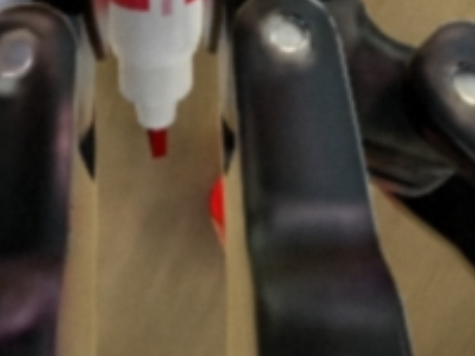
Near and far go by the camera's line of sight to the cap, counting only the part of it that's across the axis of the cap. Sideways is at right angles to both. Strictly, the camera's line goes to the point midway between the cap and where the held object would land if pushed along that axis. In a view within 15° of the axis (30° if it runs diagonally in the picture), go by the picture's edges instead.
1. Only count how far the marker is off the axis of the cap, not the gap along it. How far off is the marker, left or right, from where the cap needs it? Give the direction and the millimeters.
10.8 mm left

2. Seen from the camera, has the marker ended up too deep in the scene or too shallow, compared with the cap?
Too shallow

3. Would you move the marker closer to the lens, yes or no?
No

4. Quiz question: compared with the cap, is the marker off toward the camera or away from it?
Toward it

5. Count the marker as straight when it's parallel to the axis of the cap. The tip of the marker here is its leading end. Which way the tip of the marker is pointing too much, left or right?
It points too much to the left.
